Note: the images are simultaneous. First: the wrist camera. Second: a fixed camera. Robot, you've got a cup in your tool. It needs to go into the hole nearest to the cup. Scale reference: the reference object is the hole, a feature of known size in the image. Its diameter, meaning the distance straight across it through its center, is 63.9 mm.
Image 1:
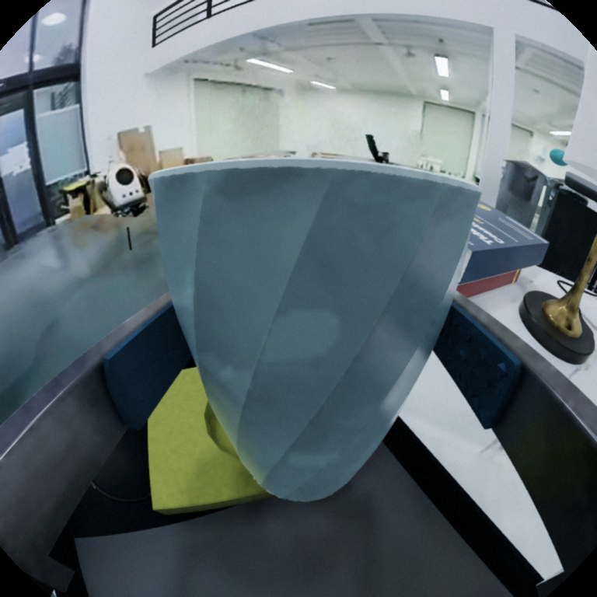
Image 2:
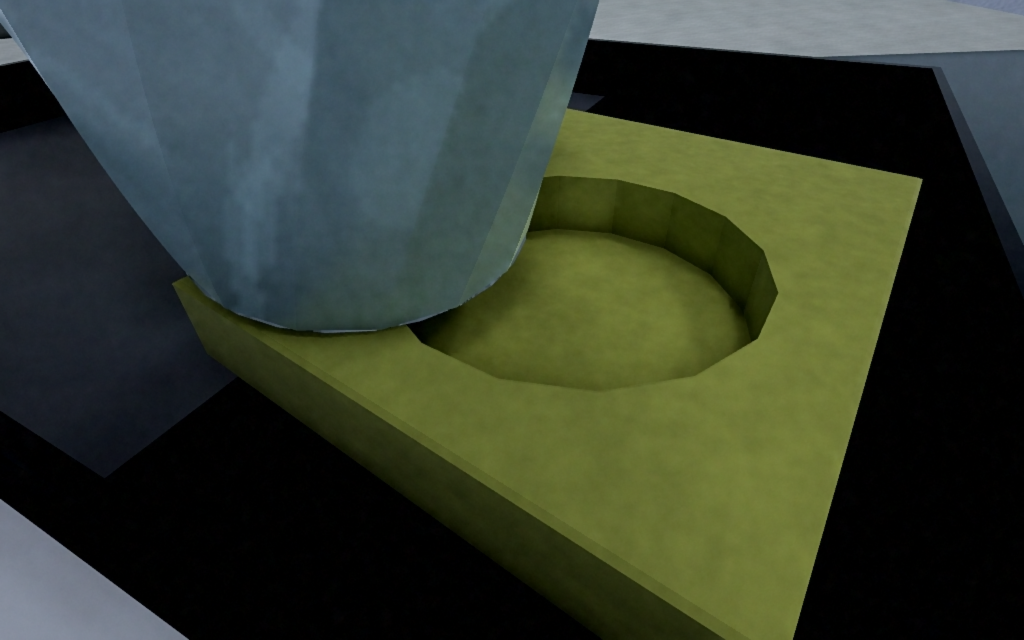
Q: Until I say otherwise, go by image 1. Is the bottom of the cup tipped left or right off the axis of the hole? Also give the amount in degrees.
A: left, 2 degrees
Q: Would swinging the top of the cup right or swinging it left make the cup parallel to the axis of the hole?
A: left
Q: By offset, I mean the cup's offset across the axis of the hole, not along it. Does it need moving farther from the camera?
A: Yes.
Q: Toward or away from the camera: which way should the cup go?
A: Away from the camera
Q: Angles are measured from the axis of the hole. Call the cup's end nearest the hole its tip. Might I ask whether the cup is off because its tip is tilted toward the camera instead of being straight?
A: Yes
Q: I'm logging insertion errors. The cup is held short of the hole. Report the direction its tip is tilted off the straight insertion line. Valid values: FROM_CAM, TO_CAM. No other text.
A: TO_CAM
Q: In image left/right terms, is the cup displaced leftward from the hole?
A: No
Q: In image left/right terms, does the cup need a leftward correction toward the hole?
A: Yes
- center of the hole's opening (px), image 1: (257, 411)
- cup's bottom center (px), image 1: (301, 450)
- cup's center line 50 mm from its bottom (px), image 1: (305, 385)
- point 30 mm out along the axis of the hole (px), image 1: (251, 382)
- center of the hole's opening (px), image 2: (573, 252)
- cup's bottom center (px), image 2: (362, 209)
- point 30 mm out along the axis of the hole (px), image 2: (586, 60)
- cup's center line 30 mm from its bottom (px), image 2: (333, 21)
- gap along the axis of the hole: 5.1 mm
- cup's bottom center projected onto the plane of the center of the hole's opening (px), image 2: (367, 234)
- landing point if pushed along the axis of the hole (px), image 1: (301, 454)
